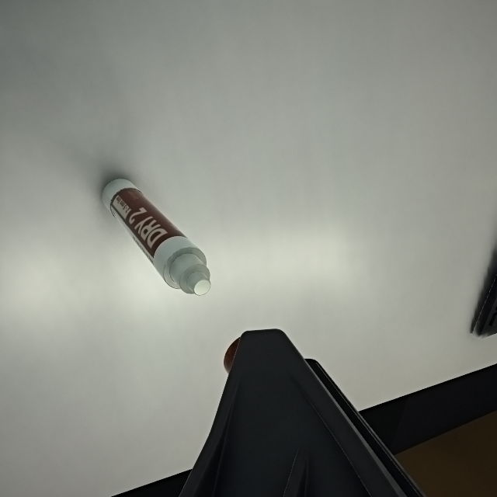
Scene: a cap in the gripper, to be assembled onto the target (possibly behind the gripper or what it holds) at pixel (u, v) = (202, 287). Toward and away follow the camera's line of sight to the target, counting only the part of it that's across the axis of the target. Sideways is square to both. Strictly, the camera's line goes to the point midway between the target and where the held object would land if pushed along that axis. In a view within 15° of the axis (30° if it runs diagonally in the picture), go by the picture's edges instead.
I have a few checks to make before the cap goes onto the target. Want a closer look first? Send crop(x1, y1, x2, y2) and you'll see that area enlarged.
crop(160, 260, 300, 400)
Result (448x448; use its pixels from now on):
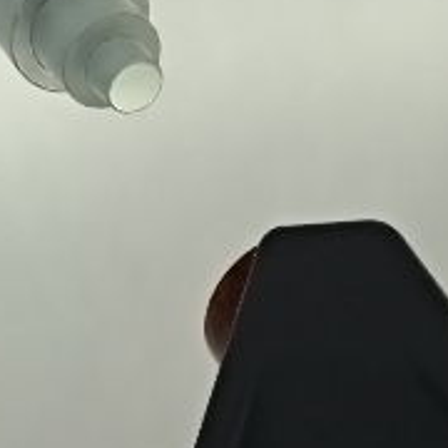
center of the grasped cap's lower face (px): [275, 302]
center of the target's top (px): [135, 87]
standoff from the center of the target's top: 3.25 cm
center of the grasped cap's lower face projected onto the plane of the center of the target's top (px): [124, 128]
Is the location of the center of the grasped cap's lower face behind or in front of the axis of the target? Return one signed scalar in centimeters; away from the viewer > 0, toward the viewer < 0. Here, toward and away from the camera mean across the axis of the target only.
0.31
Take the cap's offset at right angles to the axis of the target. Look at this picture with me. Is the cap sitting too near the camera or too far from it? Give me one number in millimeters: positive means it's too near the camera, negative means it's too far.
-3.1 mm
